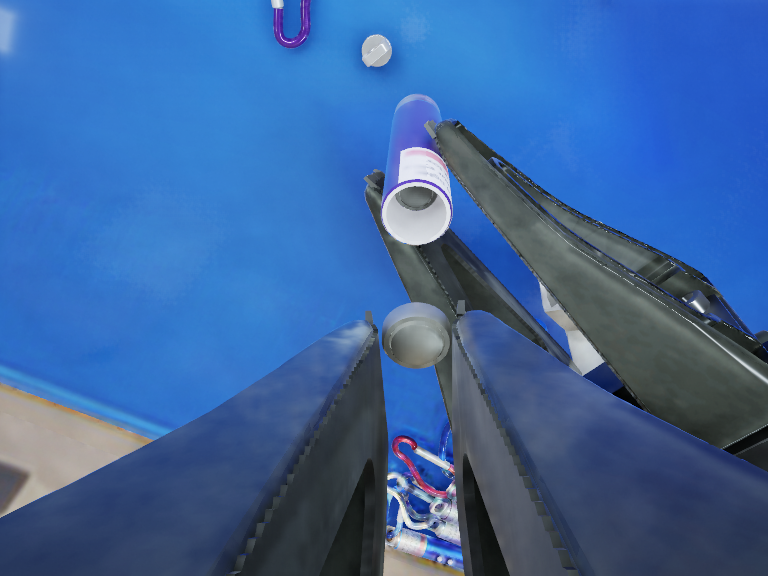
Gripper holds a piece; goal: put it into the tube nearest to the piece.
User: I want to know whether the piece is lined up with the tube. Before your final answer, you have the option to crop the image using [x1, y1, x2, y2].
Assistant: [270, 190, 560, 480]
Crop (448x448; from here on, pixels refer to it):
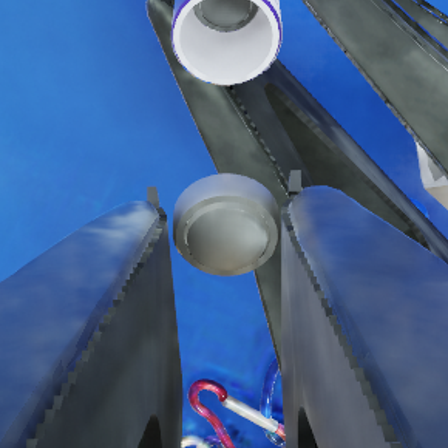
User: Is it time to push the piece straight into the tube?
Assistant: Yes. It's lined up and straight, so push it straight in.
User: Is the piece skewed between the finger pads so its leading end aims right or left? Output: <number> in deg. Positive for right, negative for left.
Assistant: 0
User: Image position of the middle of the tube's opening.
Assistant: (226, 37)
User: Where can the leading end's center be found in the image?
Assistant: (226, 214)
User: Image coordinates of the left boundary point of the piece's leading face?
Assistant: (173, 215)
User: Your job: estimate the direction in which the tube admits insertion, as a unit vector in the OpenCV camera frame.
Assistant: [0.04, -0.52, 0.86]
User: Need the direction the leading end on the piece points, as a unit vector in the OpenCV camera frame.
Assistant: [0.03, -0.54, 0.84]
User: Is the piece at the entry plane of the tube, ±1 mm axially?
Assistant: no
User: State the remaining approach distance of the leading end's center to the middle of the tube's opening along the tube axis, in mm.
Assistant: 35 mm
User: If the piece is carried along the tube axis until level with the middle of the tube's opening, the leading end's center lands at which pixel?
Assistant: (223, 39)
